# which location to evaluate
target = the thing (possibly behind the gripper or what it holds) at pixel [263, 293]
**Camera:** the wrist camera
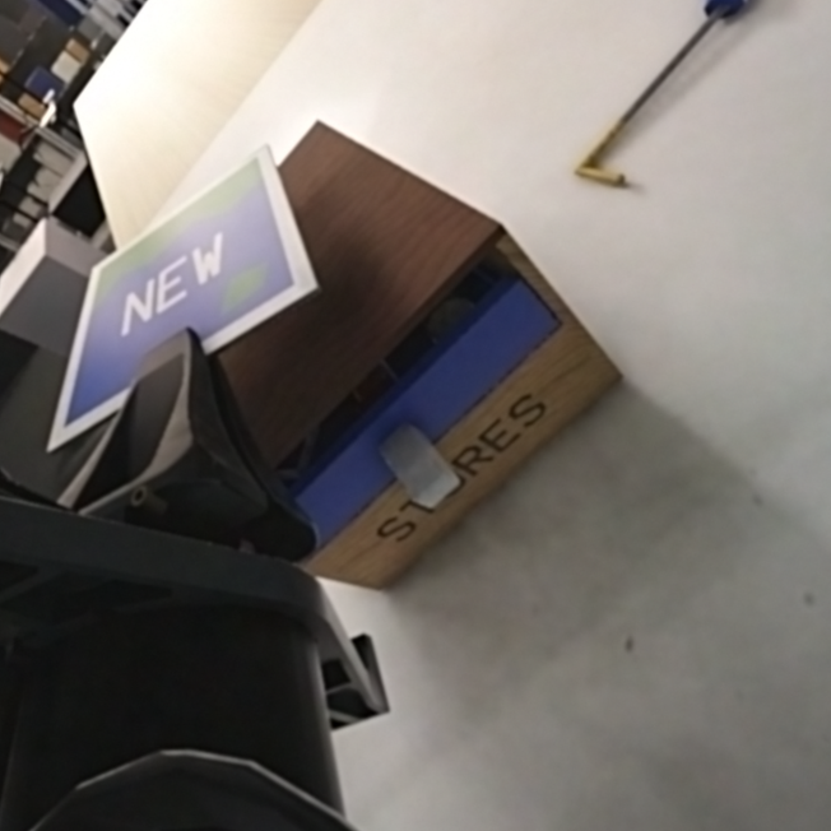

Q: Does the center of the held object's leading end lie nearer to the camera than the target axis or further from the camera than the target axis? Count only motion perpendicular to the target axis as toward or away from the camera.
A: nearer
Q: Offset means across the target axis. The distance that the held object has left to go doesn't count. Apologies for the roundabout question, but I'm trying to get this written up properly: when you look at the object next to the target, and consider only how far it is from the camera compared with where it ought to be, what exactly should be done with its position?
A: Move it farther from the camera
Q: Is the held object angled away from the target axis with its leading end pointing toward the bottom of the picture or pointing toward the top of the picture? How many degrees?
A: down, 11°
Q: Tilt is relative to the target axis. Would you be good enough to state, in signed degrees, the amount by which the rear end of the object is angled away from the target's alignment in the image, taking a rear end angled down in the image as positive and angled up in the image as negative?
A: -11°
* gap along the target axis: 44.7 mm
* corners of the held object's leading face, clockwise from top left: [97, 271], [270, 147], [322, 292], [53, 455]
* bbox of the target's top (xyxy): [138, 116, 505, 548]
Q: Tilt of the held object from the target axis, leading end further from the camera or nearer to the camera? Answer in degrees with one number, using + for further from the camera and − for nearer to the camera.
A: 1
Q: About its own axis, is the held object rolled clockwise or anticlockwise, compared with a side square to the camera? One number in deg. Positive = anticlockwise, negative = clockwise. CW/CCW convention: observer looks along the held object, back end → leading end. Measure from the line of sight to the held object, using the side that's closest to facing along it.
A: -26
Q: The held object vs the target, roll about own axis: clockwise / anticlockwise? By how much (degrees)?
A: clockwise, 12°
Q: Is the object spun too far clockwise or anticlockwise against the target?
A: clockwise
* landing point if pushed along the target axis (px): [251, 323]
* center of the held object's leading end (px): [177, 279]
